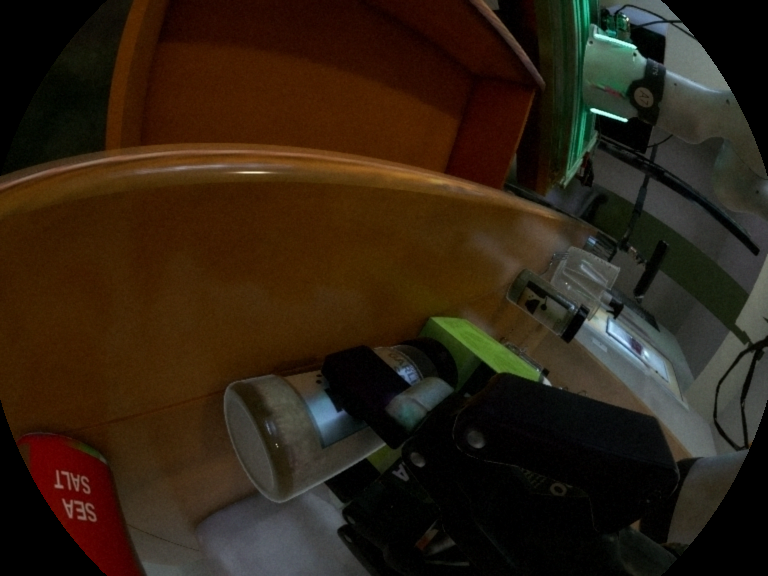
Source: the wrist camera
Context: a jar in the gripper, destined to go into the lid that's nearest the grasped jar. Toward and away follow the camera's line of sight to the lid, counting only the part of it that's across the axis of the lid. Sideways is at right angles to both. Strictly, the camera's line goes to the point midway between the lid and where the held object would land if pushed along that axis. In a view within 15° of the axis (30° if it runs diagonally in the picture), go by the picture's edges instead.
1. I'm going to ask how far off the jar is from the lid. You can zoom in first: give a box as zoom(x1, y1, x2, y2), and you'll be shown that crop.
zoom(120, 146, 550, 576)
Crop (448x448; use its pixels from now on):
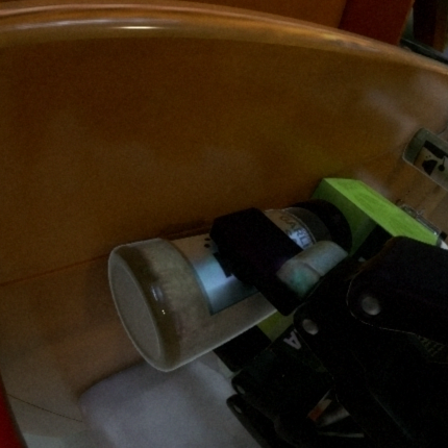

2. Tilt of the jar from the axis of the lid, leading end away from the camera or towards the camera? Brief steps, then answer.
If it were straight, the jar would be seen about 45° from end-on
It's seen about 39° from end-on
Its back end leans 45 - 39 = 6° towards the camera, so its leading end points away from the camera
Final answer: away

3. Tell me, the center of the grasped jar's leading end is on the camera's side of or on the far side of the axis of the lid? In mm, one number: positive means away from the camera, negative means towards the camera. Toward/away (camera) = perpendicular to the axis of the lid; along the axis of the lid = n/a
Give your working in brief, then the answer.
Leading end at (299, 244), lid at (307, 240)
Gap along the axis ≈ 16.6 mm
Pushed straight in, it lands at (318, 235)
Its miss has a component of 12.0 px towards the camera
Scale that way ≈ 1.33 px/mm
Offset = 12.0 / 1.33 = 9.0 mm
Final answer: -9.0
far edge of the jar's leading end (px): (274, 256)
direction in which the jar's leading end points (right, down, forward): [0.63, -0.02, 0.77]
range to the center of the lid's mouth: 16.6 cm
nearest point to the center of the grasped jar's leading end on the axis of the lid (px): (288, 249)
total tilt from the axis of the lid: 6°
